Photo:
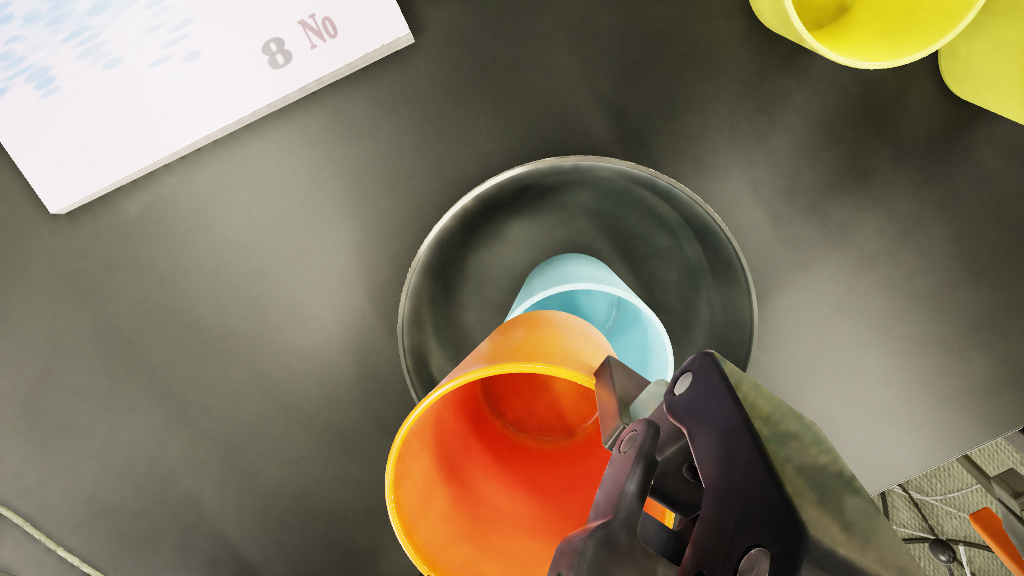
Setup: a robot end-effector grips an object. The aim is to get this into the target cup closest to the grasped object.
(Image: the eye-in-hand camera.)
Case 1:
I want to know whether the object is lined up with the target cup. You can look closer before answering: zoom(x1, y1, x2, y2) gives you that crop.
zoom(250, 50, 770, 570)
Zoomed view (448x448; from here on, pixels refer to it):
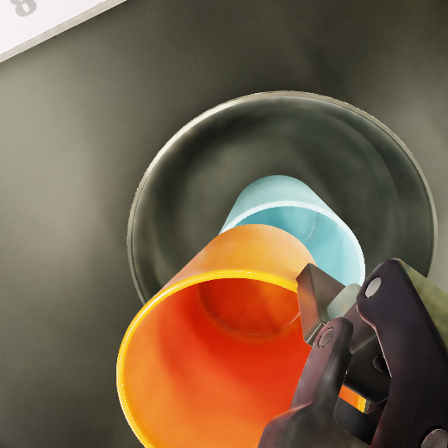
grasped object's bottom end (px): (256, 281)
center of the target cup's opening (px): (285, 275)
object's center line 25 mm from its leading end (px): (252, 306)
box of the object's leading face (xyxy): [195, 223, 318, 337]
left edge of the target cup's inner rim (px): (212, 282)
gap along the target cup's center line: 30.4 mm
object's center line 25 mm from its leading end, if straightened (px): (257, 310)
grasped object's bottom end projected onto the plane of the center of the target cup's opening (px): (254, 253)
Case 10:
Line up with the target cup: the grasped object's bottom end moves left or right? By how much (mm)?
right, 14.0 mm
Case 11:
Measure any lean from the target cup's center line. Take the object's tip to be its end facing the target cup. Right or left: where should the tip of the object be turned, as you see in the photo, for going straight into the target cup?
left
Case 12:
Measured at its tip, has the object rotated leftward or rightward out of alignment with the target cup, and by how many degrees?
Rightward, 4.5°
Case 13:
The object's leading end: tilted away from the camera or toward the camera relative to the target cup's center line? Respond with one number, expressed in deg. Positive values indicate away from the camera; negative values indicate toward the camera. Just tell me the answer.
4.2
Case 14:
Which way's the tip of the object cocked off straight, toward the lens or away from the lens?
Away
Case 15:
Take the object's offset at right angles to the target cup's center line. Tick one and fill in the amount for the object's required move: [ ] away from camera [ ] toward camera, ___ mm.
Away from camera, 13.3 mm
